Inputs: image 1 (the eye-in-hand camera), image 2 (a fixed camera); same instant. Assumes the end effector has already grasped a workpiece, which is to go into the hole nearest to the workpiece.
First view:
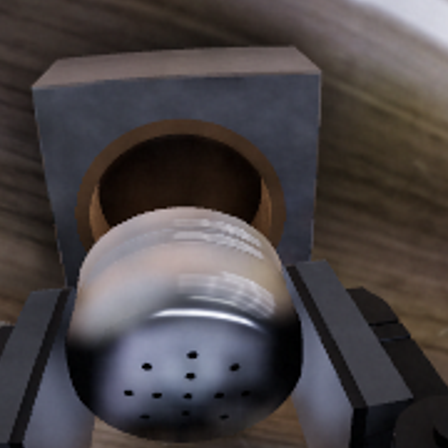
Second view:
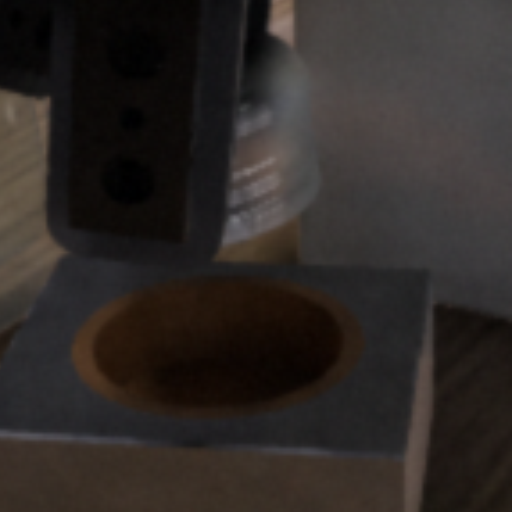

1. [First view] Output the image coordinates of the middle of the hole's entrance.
[180, 220]
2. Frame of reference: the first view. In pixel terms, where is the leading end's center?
[181, 293]
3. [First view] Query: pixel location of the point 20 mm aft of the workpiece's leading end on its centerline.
[188, 392]
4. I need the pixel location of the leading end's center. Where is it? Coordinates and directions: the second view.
[198, 198]
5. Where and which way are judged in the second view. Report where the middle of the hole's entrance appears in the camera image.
[217, 341]
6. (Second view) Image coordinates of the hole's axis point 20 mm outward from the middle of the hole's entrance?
[211, 212]
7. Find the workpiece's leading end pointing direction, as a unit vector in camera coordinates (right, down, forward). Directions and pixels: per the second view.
[0.17, 0.88, 0.43]
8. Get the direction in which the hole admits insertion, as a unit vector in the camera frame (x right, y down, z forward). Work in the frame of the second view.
[0.04, 0.90, 0.44]
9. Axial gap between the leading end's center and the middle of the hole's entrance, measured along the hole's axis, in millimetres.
21.9 mm
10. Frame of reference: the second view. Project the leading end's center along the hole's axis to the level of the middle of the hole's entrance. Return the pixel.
[206, 340]
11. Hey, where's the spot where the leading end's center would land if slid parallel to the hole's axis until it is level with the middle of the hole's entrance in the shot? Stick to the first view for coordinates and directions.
[179, 227]
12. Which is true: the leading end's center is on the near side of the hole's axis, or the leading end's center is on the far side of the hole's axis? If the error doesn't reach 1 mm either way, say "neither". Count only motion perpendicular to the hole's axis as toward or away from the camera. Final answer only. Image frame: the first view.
far side
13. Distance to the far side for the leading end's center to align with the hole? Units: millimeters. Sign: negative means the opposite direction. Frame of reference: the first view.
-1.7
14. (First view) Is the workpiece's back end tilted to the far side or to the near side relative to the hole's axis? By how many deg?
far side, 7°
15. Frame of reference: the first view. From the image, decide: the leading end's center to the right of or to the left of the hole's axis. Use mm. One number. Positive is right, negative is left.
-0.2
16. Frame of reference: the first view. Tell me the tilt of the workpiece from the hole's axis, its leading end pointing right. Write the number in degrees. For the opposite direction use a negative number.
-1
